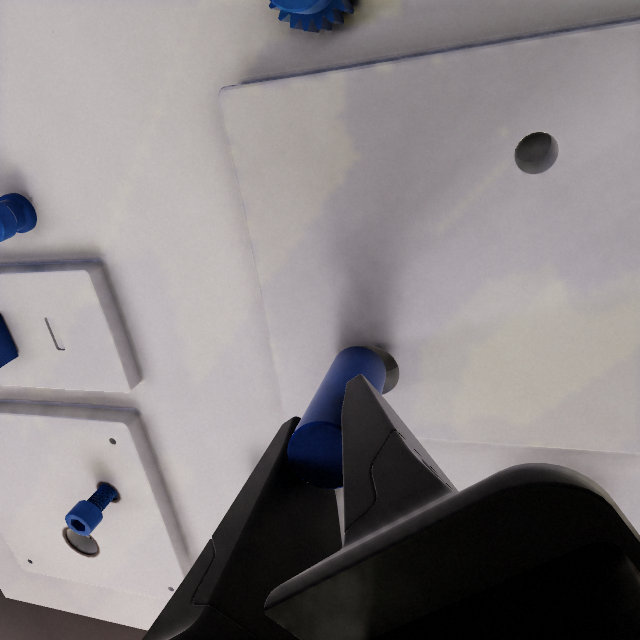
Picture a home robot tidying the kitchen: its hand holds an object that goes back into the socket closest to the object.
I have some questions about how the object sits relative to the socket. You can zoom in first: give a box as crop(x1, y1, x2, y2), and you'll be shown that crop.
crop(180, 260, 470, 550)
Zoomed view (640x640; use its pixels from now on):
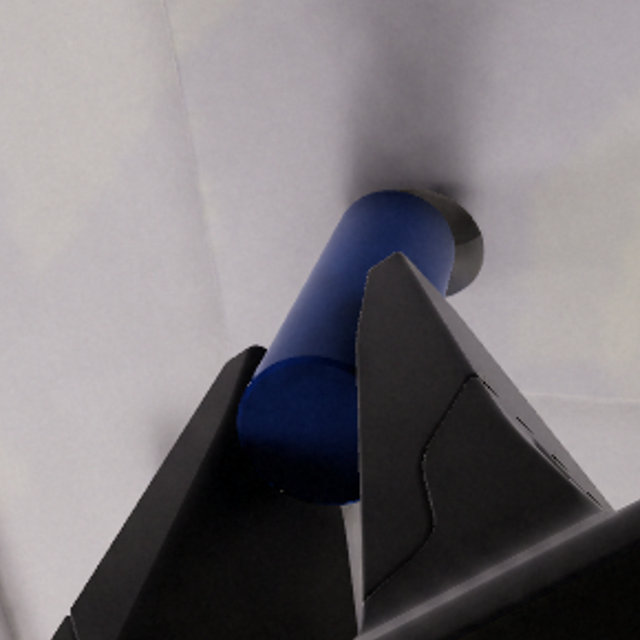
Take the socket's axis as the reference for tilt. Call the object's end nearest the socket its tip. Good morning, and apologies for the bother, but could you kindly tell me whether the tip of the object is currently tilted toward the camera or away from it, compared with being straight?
Away
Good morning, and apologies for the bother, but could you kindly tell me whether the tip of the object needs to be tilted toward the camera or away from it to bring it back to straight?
Toward
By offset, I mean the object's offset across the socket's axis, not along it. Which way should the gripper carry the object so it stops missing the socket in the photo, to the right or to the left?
It should carry it to the right.
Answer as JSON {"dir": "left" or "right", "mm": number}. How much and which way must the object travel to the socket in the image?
{"dir": "right", "mm": 3}
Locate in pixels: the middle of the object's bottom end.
(395, 244)
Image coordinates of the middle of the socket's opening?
(419, 245)
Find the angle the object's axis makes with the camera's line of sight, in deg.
22.5°
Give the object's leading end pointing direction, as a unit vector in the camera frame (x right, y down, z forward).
[0.22, -0.26, 0.94]
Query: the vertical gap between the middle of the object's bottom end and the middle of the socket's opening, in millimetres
2 mm
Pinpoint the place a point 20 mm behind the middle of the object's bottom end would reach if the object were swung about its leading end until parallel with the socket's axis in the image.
(358, 334)
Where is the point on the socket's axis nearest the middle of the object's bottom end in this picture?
(415, 255)
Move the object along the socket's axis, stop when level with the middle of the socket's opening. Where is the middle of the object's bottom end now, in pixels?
(399, 235)
